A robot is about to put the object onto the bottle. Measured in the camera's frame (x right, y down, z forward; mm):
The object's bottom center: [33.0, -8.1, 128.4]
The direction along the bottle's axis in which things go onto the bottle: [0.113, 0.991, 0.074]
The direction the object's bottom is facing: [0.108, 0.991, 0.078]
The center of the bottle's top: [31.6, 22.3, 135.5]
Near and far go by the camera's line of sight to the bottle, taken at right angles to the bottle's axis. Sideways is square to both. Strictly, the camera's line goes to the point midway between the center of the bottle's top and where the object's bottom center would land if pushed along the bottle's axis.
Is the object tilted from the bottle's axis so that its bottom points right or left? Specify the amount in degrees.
0°

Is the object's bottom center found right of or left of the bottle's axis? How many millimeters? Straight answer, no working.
Right, 5.8 mm

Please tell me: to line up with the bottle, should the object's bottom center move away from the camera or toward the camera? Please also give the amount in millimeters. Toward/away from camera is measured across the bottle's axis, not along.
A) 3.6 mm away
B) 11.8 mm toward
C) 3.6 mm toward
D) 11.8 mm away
A
